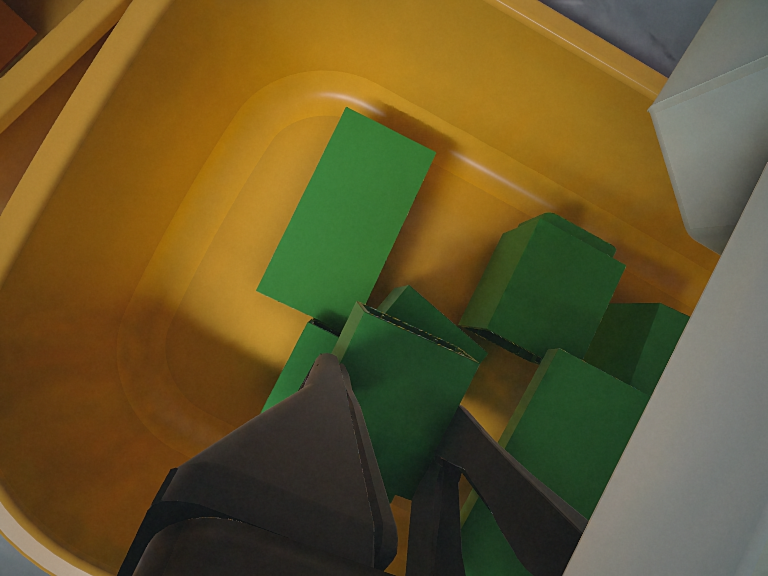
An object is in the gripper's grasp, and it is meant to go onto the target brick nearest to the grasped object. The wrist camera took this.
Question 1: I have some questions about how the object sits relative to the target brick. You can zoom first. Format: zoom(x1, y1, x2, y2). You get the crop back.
zoom(140, 116, 600, 576)
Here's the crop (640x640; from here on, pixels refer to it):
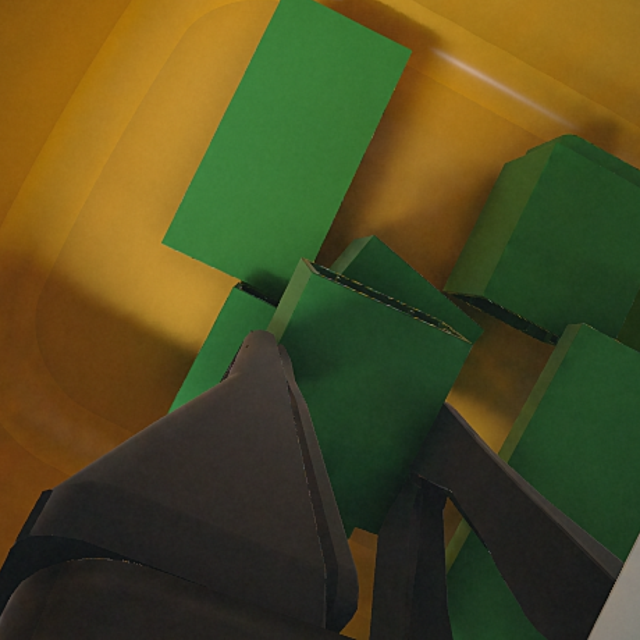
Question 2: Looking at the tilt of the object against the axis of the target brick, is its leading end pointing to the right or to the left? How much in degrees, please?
left, 4 degrees
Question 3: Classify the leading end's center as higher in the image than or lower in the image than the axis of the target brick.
higher
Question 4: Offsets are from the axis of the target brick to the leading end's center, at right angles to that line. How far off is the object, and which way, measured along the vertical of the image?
6.5 mm toward the top
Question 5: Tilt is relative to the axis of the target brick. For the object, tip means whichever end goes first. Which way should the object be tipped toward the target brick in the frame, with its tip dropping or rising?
dropping
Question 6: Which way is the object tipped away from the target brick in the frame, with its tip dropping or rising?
rising
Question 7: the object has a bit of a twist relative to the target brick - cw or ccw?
ccw
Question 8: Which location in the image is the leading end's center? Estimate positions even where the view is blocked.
(331, 378)
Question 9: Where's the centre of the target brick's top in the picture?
(259, 403)
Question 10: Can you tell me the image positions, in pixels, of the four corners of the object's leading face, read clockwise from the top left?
(301, 256), (443, 321), (360, 491), (214, 437)
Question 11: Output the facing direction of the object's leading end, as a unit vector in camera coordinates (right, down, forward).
[-0.18, -0.14, 0.97]
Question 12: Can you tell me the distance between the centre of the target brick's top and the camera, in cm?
14.2 cm
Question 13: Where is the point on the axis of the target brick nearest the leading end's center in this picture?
(259, 413)
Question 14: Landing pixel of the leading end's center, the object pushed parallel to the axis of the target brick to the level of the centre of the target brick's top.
(326, 370)
